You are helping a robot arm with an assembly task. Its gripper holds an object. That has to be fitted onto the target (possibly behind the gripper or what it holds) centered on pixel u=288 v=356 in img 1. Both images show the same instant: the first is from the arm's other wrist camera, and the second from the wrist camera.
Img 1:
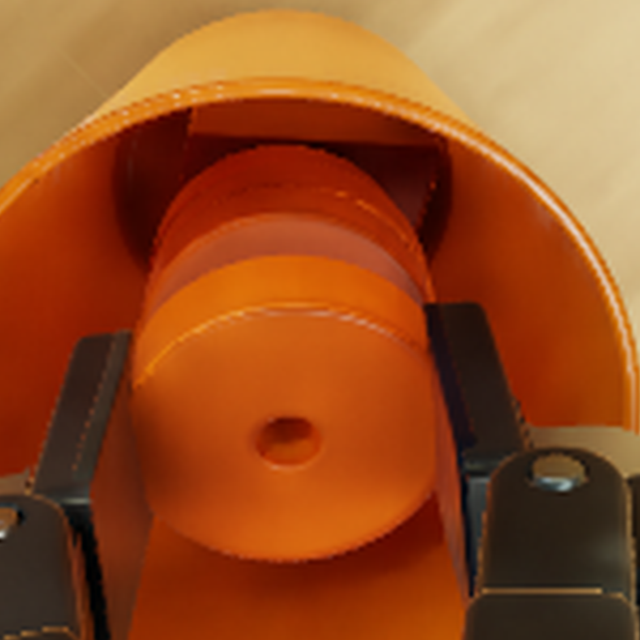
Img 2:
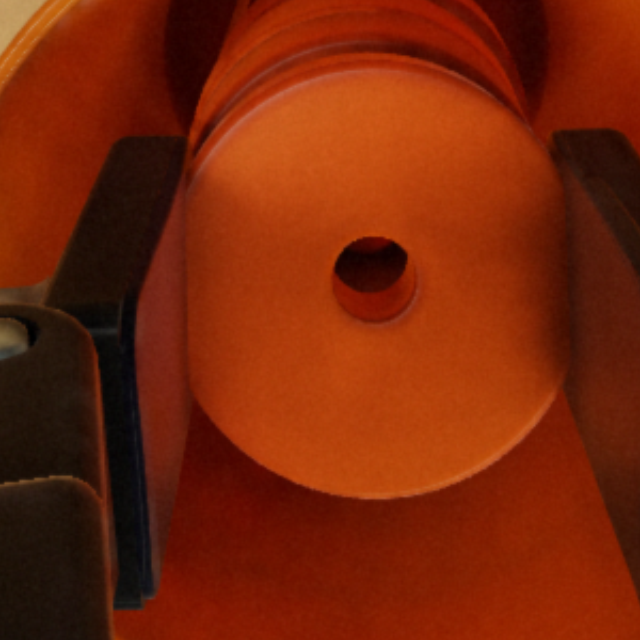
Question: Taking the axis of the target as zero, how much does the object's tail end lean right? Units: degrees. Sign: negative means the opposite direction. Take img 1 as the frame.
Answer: +2
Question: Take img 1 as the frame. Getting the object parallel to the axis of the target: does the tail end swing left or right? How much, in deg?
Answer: left, 2°
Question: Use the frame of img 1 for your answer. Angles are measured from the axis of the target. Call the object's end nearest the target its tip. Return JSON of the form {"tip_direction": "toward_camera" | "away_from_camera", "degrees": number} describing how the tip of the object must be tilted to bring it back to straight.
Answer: {"tip_direction": "away_from_camera", "degrees": 12}
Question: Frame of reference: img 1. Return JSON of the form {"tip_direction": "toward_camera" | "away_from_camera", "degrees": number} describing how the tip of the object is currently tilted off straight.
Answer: {"tip_direction": "toward_camera", "degrees": 12}
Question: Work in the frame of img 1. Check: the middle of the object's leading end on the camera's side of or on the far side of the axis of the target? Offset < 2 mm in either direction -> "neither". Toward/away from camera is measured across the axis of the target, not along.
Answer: neither
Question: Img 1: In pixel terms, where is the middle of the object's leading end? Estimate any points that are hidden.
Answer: [287, 384]
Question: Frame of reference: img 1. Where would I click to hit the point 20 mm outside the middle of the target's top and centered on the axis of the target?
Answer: [288, 438]
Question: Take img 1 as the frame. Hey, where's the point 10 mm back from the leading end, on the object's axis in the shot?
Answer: [290, 442]
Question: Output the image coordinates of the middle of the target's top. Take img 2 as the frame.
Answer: [365, 219]
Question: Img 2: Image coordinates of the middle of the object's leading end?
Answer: [369, 253]
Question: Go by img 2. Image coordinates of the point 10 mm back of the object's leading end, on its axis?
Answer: [372, 278]
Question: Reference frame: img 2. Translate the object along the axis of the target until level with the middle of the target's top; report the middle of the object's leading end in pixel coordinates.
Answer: [366, 220]
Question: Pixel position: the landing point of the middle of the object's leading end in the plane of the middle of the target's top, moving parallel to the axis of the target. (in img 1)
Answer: [288, 355]
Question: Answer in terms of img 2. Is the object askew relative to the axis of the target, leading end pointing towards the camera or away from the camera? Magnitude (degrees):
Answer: away, 12°
